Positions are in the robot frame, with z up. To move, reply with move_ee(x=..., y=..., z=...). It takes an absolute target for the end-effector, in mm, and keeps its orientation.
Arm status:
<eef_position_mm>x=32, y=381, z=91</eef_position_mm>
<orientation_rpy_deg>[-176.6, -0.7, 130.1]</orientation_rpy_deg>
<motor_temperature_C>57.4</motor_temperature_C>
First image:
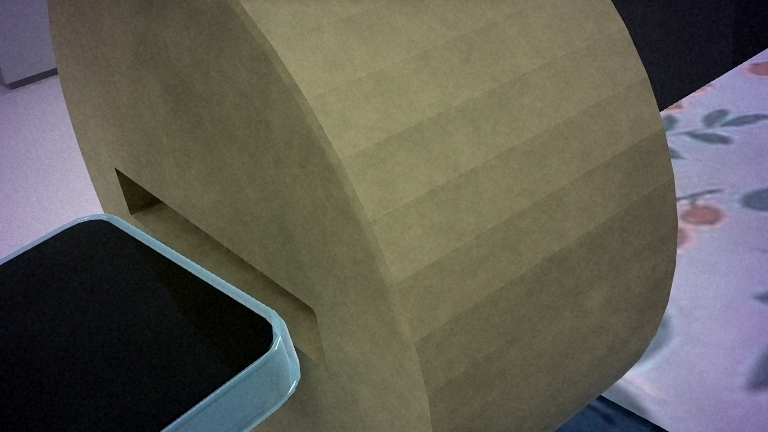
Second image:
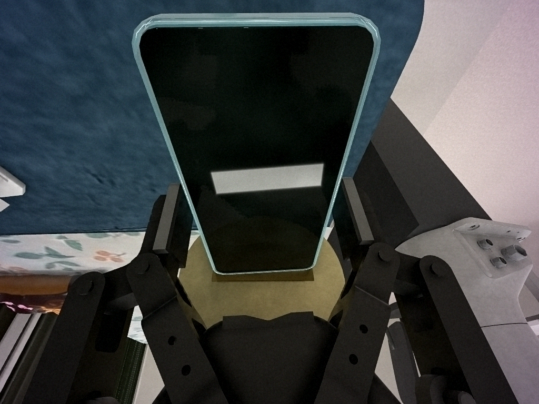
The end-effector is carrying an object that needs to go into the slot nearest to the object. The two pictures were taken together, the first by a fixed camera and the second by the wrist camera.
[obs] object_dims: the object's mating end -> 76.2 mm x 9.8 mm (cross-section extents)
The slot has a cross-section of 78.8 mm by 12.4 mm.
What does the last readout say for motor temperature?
57.4 C
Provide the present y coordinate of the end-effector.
381 mm
